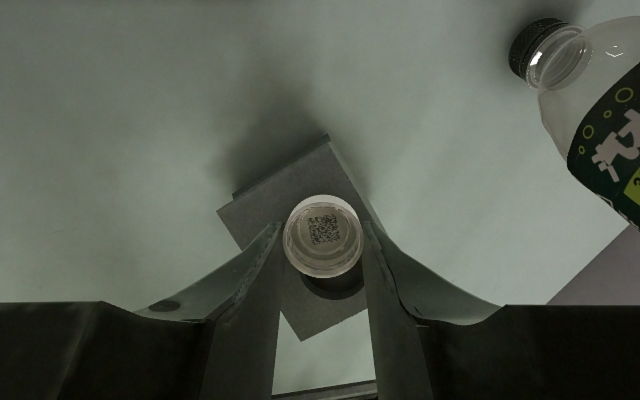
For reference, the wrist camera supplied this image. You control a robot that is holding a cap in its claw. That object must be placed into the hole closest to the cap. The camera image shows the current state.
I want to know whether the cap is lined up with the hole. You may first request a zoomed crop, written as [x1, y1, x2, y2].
[200, 50, 530, 380]
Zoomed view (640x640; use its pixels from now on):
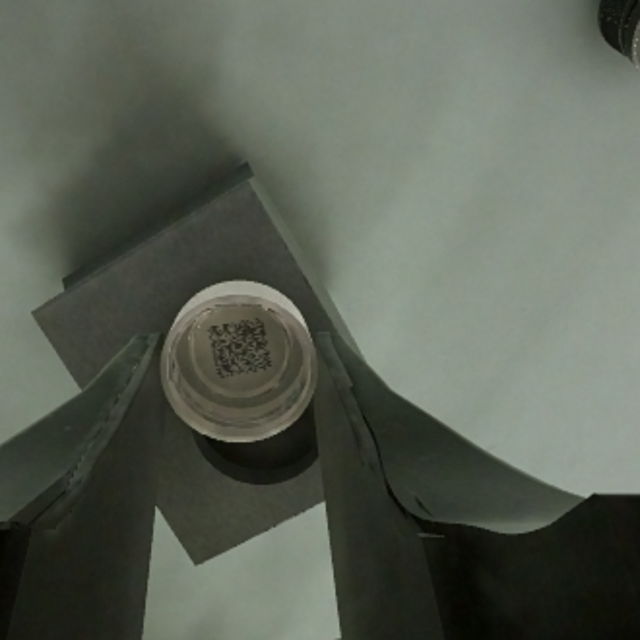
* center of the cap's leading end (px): [239, 346]
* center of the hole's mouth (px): [259, 419]
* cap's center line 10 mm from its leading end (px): [239, 363]
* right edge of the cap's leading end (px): [308, 357]
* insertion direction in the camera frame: [0.08, -0.19, 0.98]
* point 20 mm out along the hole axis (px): [255, 453]
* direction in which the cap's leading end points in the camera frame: [0.03, -0.26, 0.96]
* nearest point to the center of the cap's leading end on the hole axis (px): [255, 451]
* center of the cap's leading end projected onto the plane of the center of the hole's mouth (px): [245, 324]
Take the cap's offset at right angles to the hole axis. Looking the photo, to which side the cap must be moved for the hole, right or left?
Right
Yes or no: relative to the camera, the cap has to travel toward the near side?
No
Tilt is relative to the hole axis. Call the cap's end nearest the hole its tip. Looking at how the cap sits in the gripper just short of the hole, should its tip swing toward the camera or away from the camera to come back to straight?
Its tip should swing 3.4° away from the camera.
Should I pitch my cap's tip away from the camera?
Yes.
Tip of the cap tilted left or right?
Left
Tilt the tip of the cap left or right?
Right
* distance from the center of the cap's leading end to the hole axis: 23.7 mm
